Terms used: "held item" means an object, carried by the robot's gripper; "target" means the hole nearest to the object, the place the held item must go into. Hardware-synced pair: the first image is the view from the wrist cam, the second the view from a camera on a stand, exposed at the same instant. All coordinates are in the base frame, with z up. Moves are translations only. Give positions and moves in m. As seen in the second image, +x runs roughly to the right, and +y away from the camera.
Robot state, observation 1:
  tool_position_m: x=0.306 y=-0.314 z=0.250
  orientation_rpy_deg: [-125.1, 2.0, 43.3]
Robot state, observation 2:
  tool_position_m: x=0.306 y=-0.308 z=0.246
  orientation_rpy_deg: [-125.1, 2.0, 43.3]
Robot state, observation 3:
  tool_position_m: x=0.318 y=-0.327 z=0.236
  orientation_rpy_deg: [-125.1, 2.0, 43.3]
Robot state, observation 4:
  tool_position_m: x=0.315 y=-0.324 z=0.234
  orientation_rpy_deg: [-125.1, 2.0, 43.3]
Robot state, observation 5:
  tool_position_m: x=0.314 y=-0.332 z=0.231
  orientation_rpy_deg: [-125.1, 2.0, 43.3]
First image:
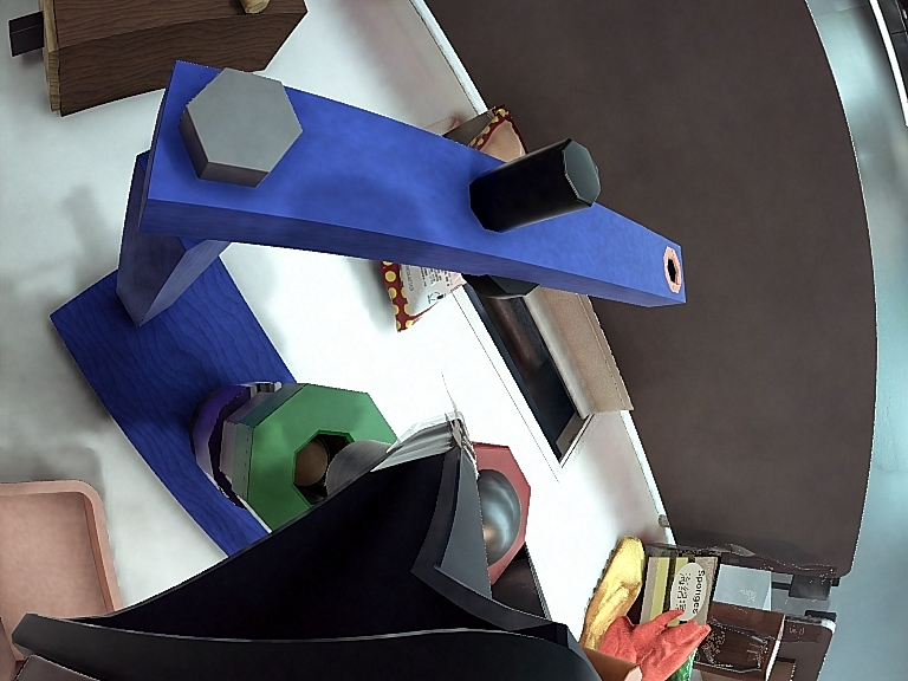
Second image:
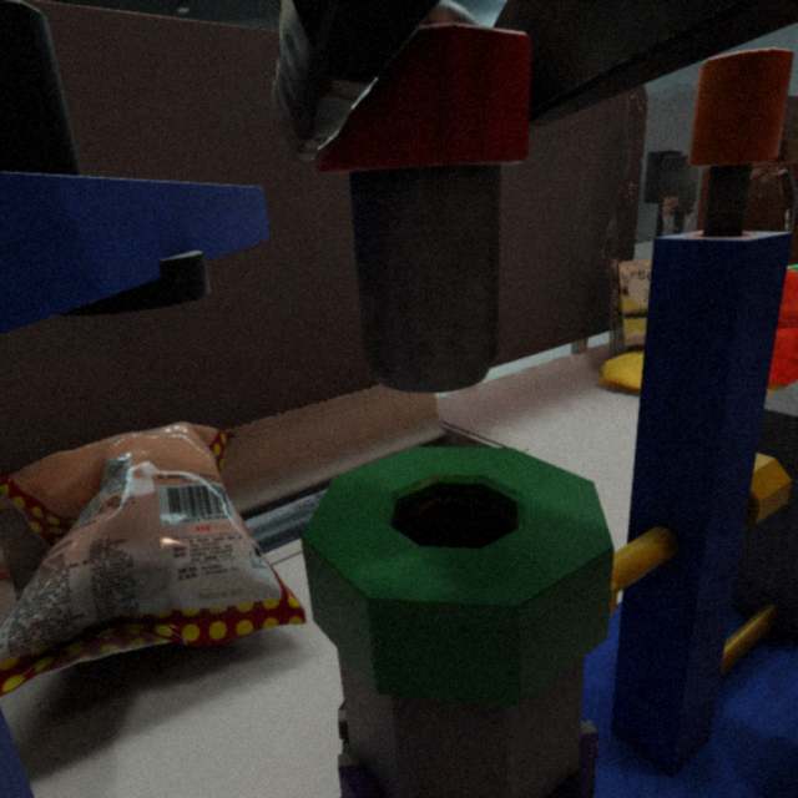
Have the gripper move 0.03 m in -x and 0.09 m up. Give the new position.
x=0.284 y=-0.332 z=0.321

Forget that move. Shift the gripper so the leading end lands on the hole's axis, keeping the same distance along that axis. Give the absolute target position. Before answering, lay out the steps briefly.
Now at x=0.314 y=-0.332 z=0.231
Move by x=0.003 y=0.008 z=0.000
x: 0.314 + 0.003 = 0.317
y: -0.332 + 0.008 = -0.324
z: 0.231 + 0.000 = 0.231
Final answer: x=0.317 y=-0.324 z=0.231

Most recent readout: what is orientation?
[-125.1, 2.0, 43.3]
